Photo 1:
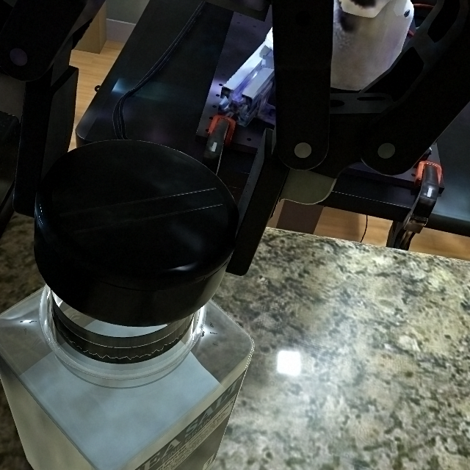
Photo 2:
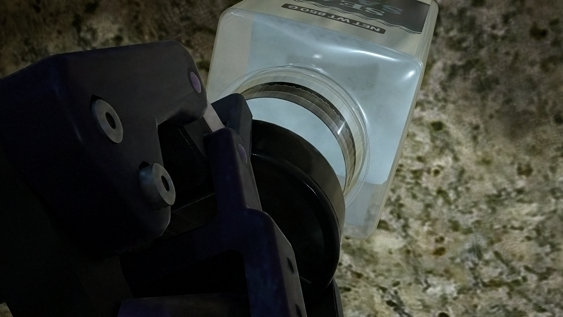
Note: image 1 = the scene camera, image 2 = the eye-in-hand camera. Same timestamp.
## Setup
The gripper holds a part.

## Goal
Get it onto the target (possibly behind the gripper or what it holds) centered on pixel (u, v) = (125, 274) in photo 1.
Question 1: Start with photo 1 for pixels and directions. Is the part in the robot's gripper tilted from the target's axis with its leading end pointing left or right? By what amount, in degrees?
left, 7°
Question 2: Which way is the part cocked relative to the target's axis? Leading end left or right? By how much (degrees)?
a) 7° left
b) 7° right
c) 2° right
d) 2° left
a
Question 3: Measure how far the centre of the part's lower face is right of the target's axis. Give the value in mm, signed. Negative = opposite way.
2.1
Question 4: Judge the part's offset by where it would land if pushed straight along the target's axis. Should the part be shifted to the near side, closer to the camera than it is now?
No
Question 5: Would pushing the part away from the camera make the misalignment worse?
No
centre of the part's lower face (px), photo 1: [133, 249]
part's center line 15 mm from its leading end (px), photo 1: [141, 213]
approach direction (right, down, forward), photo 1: [-0.16, 0.66, 0.73]
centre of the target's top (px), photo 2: [271, 169]
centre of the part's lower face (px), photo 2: [250, 205]
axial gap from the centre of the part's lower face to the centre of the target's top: 17.5 mm
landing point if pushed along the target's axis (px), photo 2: [266, 180]
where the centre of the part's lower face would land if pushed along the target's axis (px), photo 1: [132, 284]
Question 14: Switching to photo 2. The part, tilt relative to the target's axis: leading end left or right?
left
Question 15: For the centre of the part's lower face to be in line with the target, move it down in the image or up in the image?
up
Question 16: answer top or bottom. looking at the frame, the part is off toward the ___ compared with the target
bottom
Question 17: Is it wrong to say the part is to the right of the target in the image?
Yes
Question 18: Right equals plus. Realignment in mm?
1.8 mm
